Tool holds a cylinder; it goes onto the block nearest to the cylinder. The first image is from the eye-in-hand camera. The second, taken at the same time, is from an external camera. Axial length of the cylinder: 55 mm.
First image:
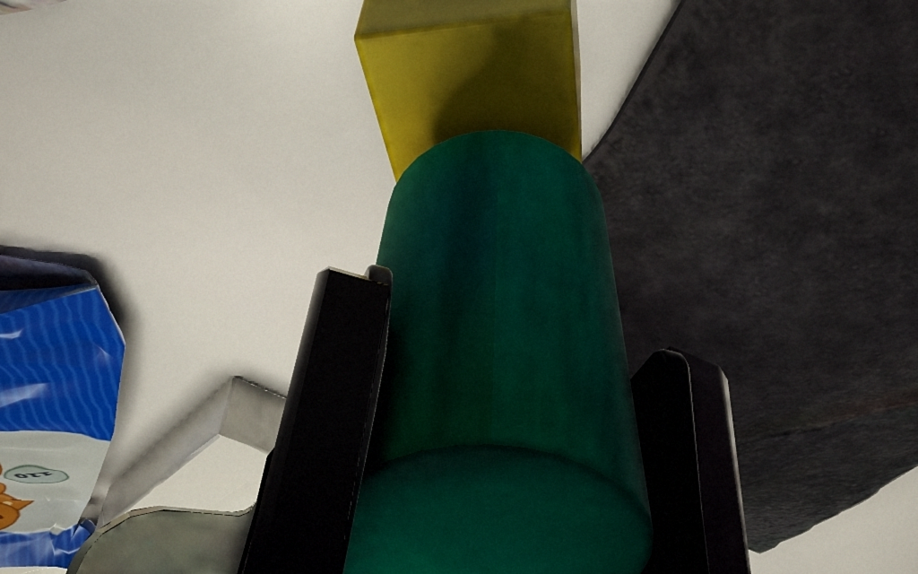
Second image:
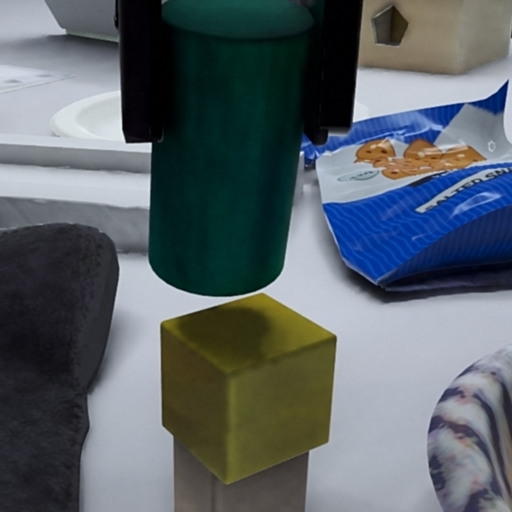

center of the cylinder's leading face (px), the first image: (495, 221)
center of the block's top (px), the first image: (474, 110)
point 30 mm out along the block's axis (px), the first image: (466, 266)
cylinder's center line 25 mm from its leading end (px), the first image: (493, 340)
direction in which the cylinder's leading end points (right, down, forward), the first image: [0.04, -0.63, 0.77]
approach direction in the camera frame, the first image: [0.05, -0.77, 0.64]
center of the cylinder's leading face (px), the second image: (216, 260)
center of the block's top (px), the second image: (247, 327)
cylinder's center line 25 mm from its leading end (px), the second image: (223, 158)
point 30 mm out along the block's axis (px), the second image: (247, 199)
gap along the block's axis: 13.6 mm
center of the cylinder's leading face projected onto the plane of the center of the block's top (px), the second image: (217, 315)
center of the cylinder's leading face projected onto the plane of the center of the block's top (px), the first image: (496, 157)
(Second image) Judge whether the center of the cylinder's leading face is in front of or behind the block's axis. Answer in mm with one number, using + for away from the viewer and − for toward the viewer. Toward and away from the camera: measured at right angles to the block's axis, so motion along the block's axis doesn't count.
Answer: 6.6
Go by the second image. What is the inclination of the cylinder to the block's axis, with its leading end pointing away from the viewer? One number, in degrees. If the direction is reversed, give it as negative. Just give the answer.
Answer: 10.1
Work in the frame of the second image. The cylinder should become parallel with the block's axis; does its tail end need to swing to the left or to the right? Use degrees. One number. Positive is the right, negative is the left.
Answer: -4.2
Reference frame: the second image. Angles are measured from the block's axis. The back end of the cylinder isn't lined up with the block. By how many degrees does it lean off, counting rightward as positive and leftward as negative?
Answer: +4.2°
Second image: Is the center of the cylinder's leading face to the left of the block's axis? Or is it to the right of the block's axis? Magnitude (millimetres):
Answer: left, 6.8 mm
